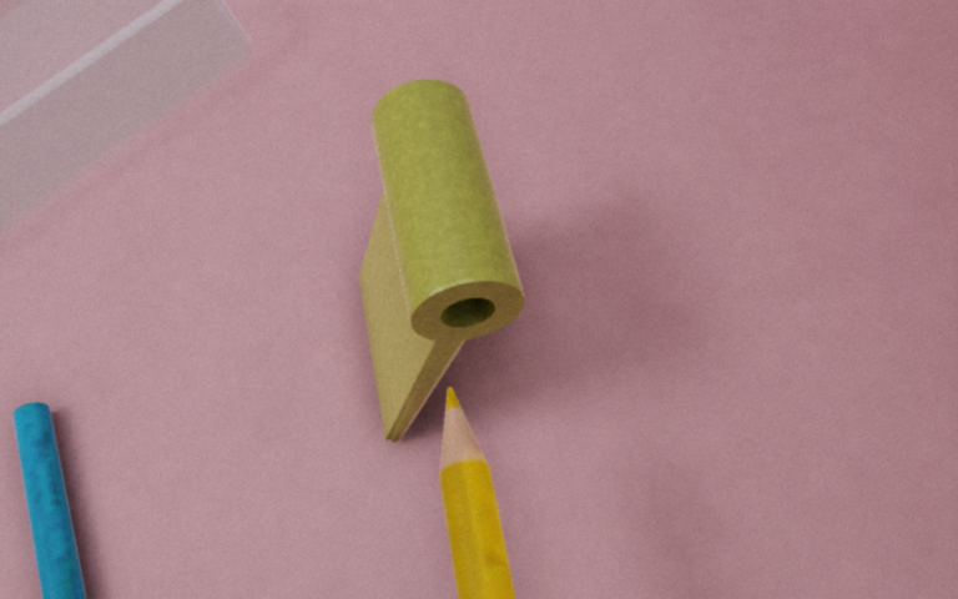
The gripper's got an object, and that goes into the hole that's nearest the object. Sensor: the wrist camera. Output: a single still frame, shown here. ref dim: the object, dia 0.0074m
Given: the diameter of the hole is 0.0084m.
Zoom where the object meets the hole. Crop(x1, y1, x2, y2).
crop(250, 239, 610, 599)
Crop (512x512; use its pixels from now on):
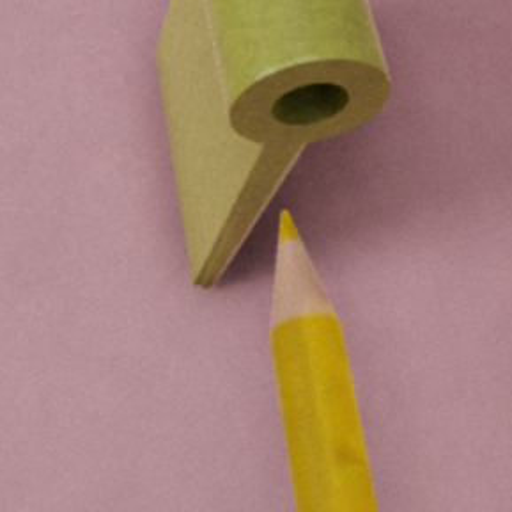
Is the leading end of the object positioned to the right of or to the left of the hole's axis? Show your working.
Leading end at x=284, y=211, hole at x=310, y=104
Gap along the axis ≈ 8.6 mm
Pushed straight in, it lands at x=269, y=140
Its miss has a component of 47.9 px left
Scale that way ≈ 9.32 px/mm
Offset = 47.9 / 9.32 = 5.1 mm
Final answer: Left
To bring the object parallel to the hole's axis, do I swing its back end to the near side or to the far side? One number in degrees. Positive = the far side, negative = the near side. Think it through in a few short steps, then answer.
If it were straight, the object would be seen about 66° from end-on
It's seen about 63° from end-on
Its back end leans 66 - 63 = 3° to the near side, so its leading end points to the far side
Final answer: 3
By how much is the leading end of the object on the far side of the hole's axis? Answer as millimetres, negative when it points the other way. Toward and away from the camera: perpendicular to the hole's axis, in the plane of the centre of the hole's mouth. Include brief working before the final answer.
Leading end at x=284, y=211, hole at x=310, y=104
Gap along the axis ≈ 8.6 mm
Pushed straight in, it lands at x=269, y=140
Its miss has a component of 26.0 px to the far side
Scale that way ≈ 4.38 px/mm
Offset = 26.0 / 4.38 = 5.9 mm
Final answer: 5.9
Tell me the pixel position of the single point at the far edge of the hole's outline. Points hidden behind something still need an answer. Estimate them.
x=313, y=123
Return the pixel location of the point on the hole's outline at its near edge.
x=306, y=84
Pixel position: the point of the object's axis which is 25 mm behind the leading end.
x=326, y=449
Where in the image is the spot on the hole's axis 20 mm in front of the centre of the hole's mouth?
x=352, y=283
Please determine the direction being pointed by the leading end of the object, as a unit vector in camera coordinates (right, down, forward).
[-0.18, -0.82, 0.54]
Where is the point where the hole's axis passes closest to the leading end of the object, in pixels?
x=327, y=177
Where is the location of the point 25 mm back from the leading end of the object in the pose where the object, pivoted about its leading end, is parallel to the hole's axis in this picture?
x=335, y=450
